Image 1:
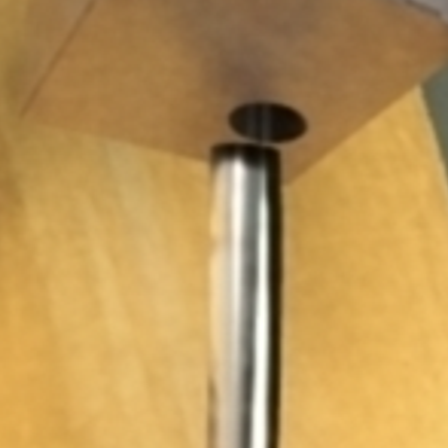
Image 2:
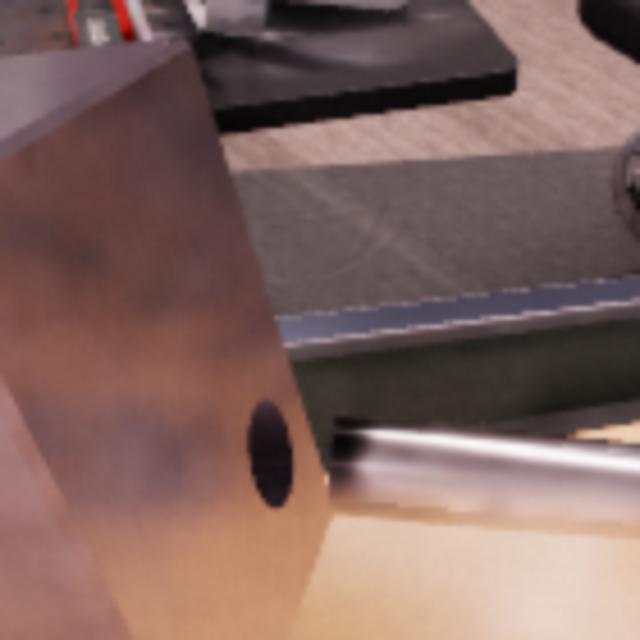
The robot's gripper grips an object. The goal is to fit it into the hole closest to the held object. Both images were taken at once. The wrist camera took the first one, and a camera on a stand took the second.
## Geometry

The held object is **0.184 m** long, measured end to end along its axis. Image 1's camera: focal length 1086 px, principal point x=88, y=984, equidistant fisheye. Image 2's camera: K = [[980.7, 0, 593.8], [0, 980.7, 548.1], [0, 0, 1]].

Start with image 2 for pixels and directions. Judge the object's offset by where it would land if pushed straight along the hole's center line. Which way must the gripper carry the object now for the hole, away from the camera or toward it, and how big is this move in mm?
Away from the camera, 3.1 mm.

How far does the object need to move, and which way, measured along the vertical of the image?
1.1 mm toward the top

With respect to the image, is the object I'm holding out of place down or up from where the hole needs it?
down

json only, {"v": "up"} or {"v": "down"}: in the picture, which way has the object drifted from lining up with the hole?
{"v": "down"}

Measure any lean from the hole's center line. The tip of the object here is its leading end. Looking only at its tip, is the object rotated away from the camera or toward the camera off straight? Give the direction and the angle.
Toward the camera, 16°

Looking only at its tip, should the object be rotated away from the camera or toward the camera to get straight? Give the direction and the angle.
Away from the camera, 16°

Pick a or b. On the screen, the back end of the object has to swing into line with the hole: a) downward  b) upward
b

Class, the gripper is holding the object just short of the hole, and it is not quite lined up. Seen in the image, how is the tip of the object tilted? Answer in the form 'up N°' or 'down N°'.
up 10°
